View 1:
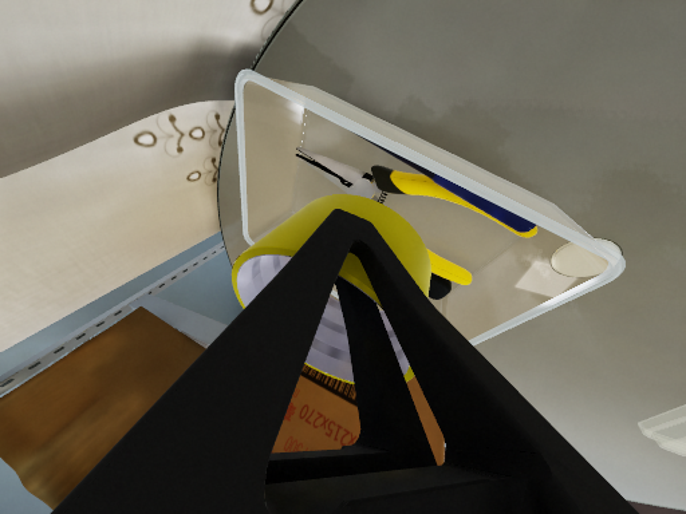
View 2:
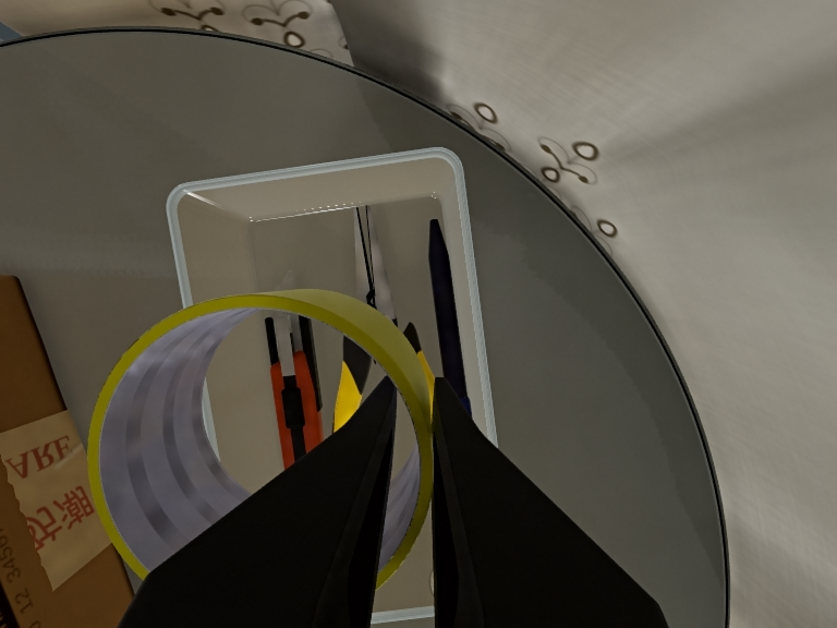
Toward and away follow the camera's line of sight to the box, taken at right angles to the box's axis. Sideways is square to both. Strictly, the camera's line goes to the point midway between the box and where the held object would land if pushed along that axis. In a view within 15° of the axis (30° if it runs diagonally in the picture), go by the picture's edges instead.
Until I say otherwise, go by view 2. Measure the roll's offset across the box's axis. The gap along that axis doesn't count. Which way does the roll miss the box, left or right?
left

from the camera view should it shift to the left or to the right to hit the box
to the right

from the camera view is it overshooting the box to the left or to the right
to the left

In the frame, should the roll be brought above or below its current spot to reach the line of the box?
Above

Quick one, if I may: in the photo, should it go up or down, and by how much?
Up, 0.7 mm
